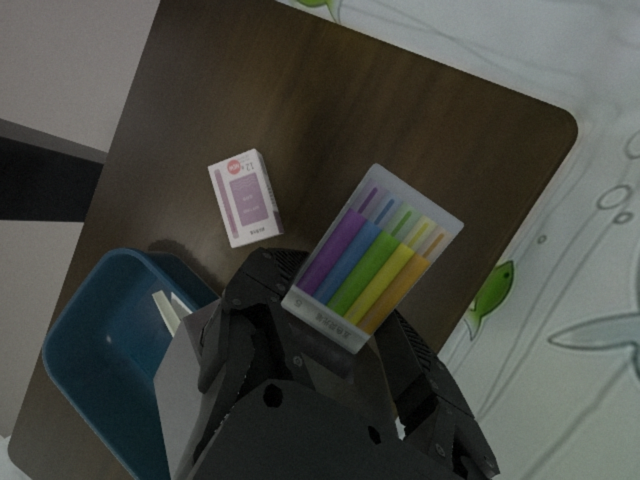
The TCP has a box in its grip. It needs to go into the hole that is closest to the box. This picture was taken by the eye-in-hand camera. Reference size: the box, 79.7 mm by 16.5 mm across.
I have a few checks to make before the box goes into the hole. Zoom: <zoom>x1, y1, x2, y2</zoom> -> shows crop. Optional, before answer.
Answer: <zoom>180, 110, 510, 440</zoom>
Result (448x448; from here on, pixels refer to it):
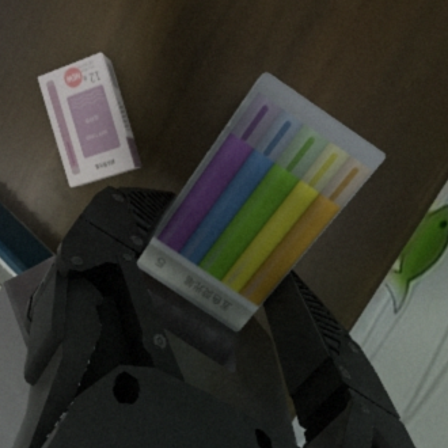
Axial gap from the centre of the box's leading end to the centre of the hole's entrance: 5.5 mm
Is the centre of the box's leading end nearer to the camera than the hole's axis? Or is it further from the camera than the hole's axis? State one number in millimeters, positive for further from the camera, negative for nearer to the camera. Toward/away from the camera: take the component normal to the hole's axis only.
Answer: 22.6
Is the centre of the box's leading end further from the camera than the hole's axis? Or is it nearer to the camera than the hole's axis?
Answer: Further
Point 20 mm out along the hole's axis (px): (185, 287)
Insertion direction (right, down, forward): [-0.48, 0.87, 0.12]
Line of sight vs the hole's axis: 56 degrees
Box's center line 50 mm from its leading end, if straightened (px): (224, 227)
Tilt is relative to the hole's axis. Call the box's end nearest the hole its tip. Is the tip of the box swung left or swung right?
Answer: It's swung left.
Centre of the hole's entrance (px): (169, 316)
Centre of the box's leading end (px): (186, 292)
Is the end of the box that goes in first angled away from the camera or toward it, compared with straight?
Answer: away
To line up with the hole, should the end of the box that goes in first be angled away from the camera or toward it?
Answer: toward
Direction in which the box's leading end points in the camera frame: [-0.55, 0.81, 0.19]
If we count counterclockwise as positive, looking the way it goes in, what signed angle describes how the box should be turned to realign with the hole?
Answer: -7°
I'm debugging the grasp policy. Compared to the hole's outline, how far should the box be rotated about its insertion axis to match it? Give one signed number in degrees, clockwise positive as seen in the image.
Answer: 7°
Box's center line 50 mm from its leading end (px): (231, 233)
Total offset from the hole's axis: 22.6 mm
